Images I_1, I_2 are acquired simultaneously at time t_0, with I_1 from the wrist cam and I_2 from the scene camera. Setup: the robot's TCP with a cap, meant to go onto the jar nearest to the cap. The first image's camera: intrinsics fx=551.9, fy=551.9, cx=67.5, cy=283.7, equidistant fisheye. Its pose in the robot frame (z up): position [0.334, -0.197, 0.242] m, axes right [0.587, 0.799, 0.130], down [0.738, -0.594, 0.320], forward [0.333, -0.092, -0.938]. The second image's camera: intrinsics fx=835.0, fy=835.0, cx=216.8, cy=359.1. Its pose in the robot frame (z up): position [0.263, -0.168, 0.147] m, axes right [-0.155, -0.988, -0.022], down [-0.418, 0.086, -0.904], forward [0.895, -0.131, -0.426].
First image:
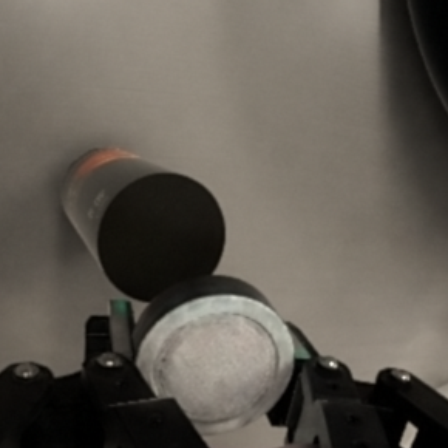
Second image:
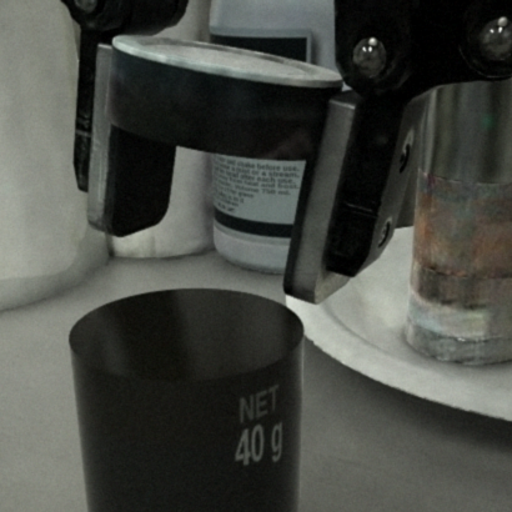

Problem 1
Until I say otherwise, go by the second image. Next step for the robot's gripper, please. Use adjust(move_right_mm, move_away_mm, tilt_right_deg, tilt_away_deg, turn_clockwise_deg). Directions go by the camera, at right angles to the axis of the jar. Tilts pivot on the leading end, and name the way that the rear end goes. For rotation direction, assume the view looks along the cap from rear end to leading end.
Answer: adjust(-6.5, -20.5, -10, 0, 0)
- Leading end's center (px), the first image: (206, 346)
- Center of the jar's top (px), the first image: (163, 240)
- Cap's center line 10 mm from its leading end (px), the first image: (214, 366)
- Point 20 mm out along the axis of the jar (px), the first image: (185, 258)
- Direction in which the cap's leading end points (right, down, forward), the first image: [0.03, -0.40, 0.92]
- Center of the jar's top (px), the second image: (186, 328)
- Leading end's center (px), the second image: (217, 131)
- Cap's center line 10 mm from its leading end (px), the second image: (226, 73)
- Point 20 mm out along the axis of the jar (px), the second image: (182, 214)
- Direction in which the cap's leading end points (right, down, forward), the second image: [-0.16, 0.89, 0.42]
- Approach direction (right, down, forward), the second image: [0.02, 0.90, 0.43]
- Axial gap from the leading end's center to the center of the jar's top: 29.4 mm
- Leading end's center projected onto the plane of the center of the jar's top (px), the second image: (220, 286)
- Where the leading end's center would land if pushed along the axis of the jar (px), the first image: (173, 306)
